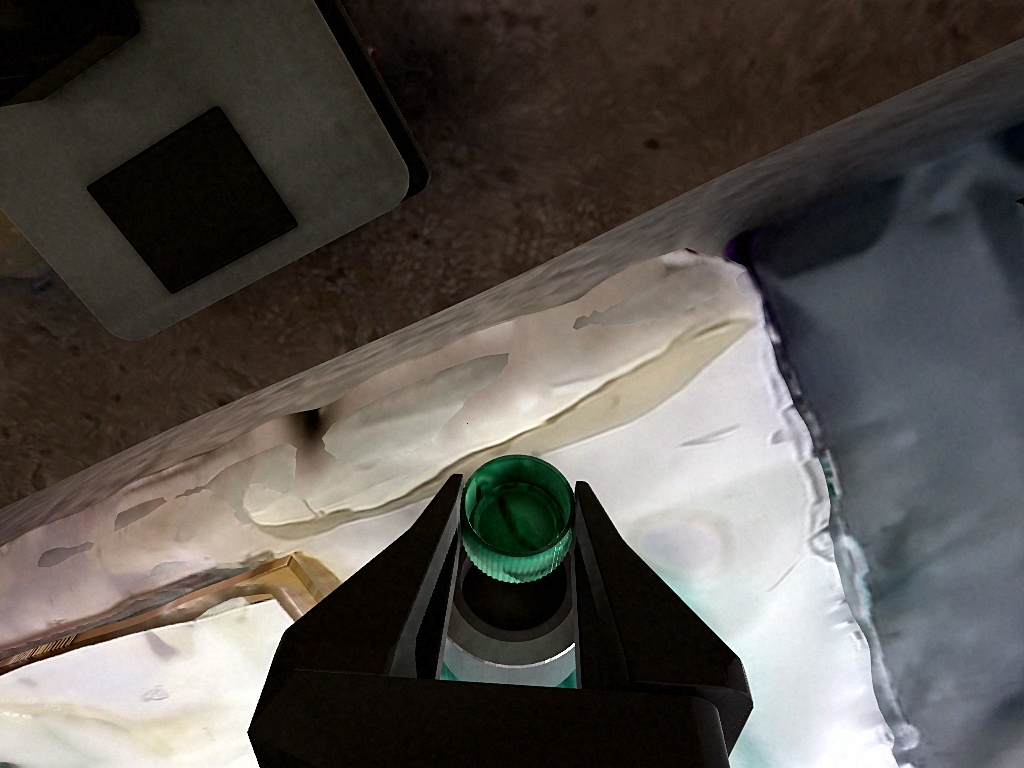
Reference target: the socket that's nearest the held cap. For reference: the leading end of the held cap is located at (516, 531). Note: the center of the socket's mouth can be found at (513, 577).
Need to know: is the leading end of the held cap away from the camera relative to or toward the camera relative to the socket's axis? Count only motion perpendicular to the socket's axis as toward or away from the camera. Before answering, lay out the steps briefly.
Leading end at (516, 531), socket at (513, 577)
Gap along the axis ≈ 22.9 mm
Pushed straight in, it lands at (513, 569)
Its miss has a component of 8.6 px away from the camera
Scale that way ≈ 2.98 px/mm
Offset = 8.6 / 2.98 = 2.9 mm
Answer: Away

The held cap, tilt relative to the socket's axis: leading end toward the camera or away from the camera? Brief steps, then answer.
If it were straight, the held cap would be seen about 31° from end-on
It's seen about 26° from end-on
Its tail end leans 31 - 26 = 5° toward the camera, so its leading end points away from the camera
Answer: Away
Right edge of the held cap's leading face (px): (571, 535)
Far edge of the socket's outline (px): (517, 530)
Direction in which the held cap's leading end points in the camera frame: [-0.02, 0.62, 0.78]
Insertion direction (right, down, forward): [-0.03, 0.69, 0.72]
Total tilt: 5°
